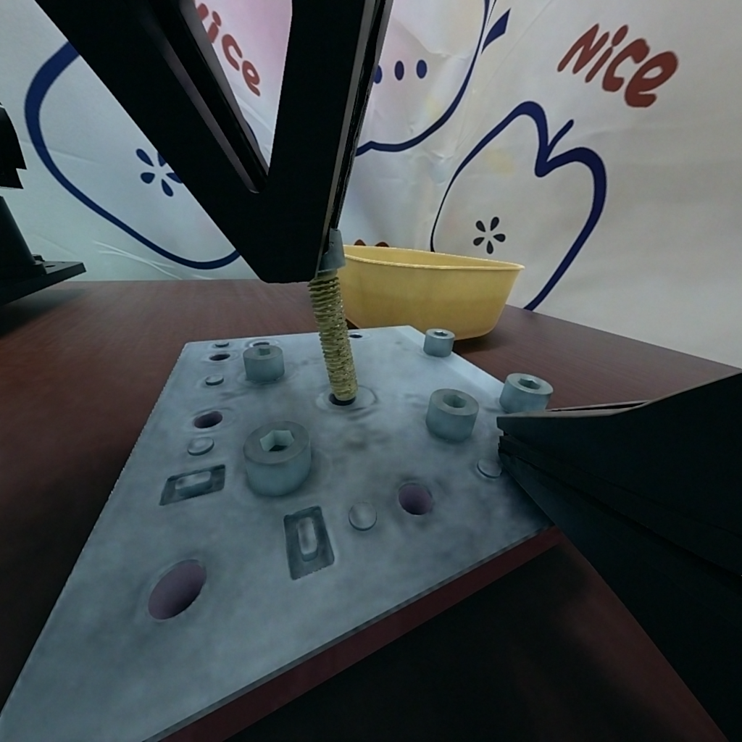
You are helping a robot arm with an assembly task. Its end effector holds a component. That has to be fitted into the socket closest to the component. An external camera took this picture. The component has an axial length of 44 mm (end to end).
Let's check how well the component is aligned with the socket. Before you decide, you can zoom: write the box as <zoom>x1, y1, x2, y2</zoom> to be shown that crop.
<zoom>250, 280, 420, 450</zoom>
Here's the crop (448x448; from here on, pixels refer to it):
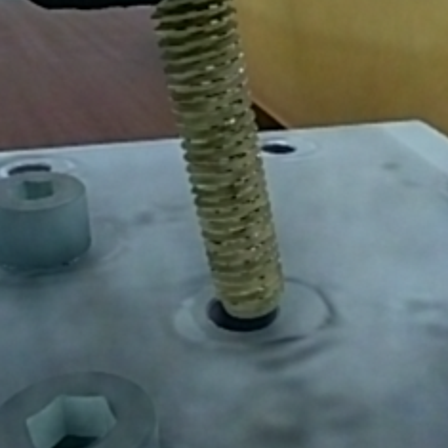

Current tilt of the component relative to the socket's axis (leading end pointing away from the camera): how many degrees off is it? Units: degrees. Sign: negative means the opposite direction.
-1

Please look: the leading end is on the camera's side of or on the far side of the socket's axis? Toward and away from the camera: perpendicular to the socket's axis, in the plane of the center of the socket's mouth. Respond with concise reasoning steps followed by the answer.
Leading end at (254,304), socket at (242,310)
Gap along the axis ≈ 2.4 mm
Pushed straight in, it lands at (253,321)
Its miss has a component of 11.2 px towards the camera
Scale that way ≈ 4.85 px/mm
Offset = 11.2 / 4.85 = 2.3 mm
Answer: camera's side

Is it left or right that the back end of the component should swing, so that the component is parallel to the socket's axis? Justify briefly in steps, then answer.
Leading end at (254,304)
30 mm back along its center line: (198,36)
If it were straight, that would be at (260,34)
The difference has a component of 62.0 px left
At about 10.78 px/mm, that's 62.0 / 10.78 = 5.8 mm
Its back end leans asin(5.8 / 30) = 11° that way, so its leading end points right
Answer: right

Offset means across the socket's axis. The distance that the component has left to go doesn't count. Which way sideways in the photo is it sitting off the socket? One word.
right

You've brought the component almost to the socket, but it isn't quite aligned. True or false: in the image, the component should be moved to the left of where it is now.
True
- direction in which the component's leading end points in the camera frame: [0.13, 0.88, 0.45]
